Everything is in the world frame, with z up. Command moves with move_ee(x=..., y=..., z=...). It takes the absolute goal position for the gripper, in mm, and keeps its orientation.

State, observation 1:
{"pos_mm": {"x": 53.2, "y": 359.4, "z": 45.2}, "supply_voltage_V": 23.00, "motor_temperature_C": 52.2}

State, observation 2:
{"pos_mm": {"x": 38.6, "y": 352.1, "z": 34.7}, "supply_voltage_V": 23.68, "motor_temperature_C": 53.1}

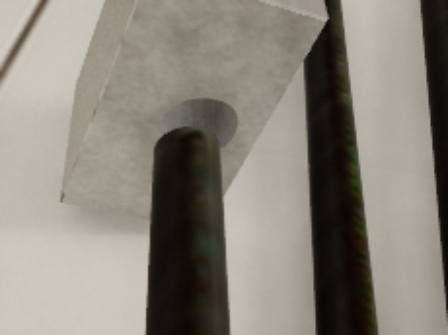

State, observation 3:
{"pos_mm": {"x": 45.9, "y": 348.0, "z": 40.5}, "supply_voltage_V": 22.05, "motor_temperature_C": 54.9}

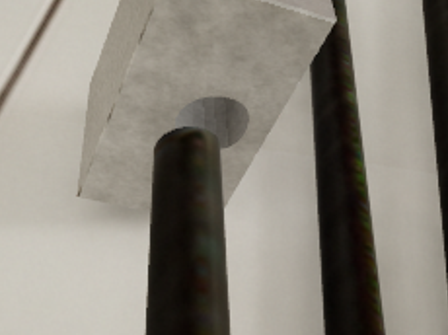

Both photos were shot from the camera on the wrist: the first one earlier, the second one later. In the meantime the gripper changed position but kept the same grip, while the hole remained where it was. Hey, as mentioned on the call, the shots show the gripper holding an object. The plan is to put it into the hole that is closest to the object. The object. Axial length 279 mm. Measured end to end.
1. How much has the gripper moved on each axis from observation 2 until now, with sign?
{"x": 7.3, "y": -4.1, "z": 5.8}

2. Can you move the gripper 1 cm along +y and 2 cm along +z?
move_ee(x=45.9, y=358.0, z=60.5)
